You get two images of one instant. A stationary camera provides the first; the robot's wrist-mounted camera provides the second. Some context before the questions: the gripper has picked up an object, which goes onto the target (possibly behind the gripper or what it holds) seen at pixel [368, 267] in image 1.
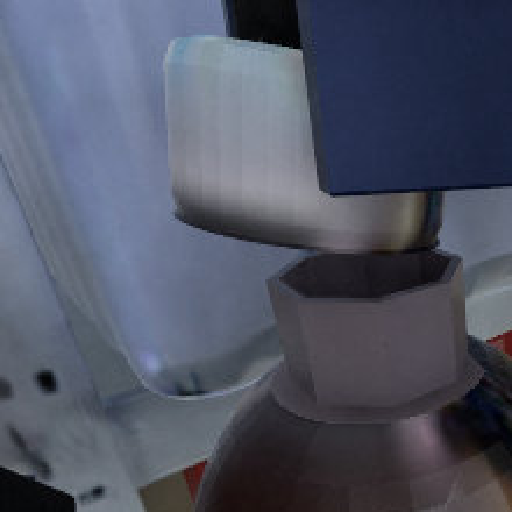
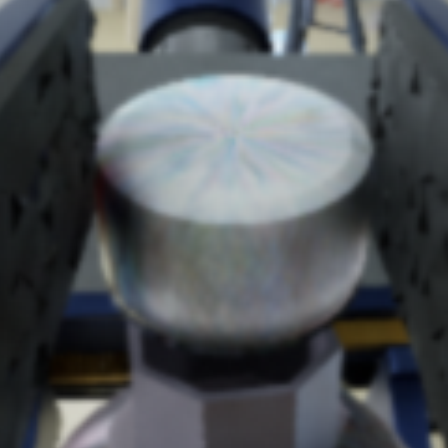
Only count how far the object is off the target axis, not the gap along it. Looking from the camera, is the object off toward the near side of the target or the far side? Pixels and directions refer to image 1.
Near side
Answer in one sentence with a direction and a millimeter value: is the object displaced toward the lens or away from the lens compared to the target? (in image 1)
It is displaced 1.3 mm toward the lens.
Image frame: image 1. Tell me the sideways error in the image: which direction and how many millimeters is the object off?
Left, 5.7 mm
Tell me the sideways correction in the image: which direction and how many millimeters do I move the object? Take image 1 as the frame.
Right, 5.7 mm
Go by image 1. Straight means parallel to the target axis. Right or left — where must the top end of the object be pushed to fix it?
It must be pushed to the left.
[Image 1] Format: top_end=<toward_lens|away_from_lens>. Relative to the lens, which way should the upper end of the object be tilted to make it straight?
top_end=toward_lens
